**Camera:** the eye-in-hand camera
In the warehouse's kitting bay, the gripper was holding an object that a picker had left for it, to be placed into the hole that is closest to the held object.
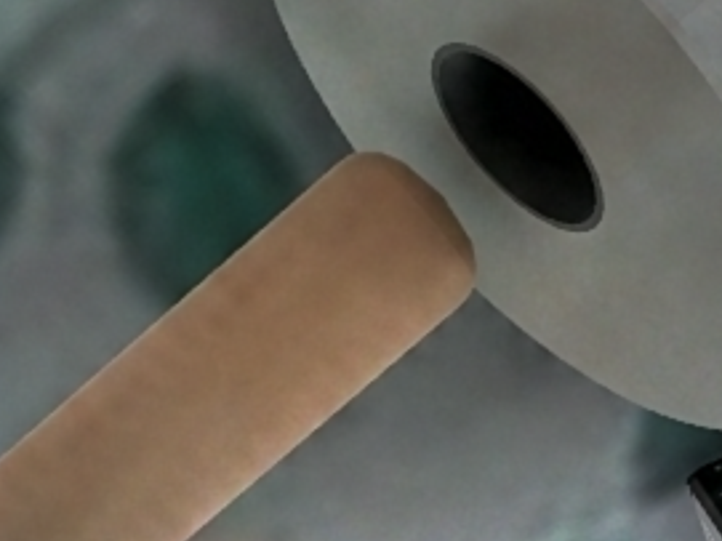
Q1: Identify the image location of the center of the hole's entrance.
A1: [515, 139]
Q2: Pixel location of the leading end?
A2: [442, 195]
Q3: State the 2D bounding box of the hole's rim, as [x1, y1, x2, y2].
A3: [438, 51, 595, 224]
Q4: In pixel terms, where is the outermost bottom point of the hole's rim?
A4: [587, 220]
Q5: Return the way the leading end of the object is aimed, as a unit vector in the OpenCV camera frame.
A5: [0.75, -0.65, -0.12]
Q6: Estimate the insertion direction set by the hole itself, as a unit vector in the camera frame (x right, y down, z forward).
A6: [0.74, -0.66, 0.14]
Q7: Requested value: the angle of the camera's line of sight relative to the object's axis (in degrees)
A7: 84°
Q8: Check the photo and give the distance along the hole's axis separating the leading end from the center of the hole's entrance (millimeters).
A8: 3.4 mm
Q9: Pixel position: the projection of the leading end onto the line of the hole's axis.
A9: [484, 167]
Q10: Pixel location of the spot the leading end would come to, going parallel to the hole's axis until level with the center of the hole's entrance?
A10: [472, 169]
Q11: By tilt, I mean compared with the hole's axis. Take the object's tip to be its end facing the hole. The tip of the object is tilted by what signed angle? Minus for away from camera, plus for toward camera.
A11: +15°
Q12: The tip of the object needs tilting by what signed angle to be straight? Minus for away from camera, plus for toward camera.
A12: -15°
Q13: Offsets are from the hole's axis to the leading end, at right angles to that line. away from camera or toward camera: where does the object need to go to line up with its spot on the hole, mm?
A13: toward camera, 10.6 mm
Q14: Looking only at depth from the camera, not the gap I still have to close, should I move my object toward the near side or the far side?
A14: Toward the near side.
